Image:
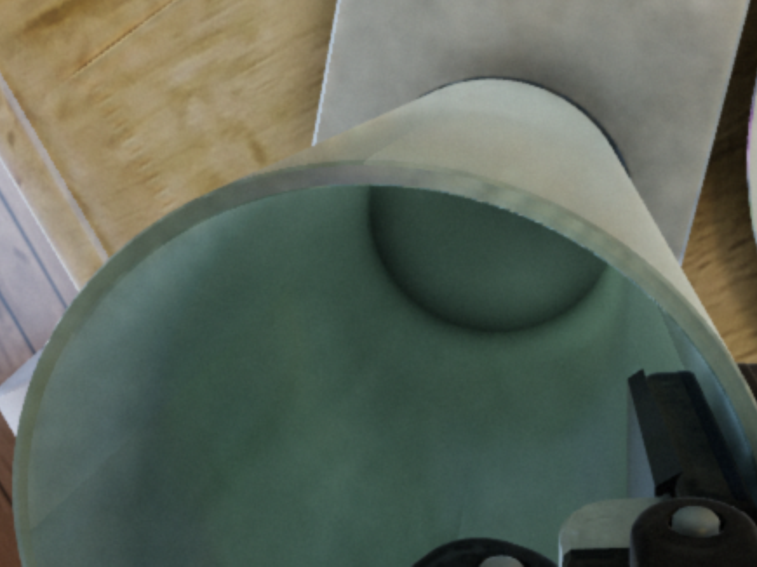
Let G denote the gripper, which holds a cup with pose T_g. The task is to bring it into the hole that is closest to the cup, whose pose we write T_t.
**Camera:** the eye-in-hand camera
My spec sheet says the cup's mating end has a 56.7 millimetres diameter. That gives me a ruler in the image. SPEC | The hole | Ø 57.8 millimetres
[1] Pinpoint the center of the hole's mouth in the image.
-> [494, 213]
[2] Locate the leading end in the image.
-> [493, 210]
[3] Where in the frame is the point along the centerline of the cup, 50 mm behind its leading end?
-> [465, 297]
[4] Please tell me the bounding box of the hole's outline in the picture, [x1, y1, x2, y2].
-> [358, 76, 636, 343]
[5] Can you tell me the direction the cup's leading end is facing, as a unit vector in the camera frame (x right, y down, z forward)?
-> [0.15, -0.25, 0.96]
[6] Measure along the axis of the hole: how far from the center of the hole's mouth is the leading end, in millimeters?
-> 6.6 mm
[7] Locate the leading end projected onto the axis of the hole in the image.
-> [491, 222]
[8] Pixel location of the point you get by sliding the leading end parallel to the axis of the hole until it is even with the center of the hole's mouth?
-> [496, 201]
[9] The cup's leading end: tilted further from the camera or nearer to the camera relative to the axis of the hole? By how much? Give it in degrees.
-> nearer, 0.4°
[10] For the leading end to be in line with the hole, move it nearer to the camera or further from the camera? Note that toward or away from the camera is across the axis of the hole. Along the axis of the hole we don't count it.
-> further
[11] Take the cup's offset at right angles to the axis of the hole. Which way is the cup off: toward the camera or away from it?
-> Toward the camera, 2.6 mm.
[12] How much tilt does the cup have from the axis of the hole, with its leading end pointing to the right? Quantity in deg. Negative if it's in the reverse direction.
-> -0.2
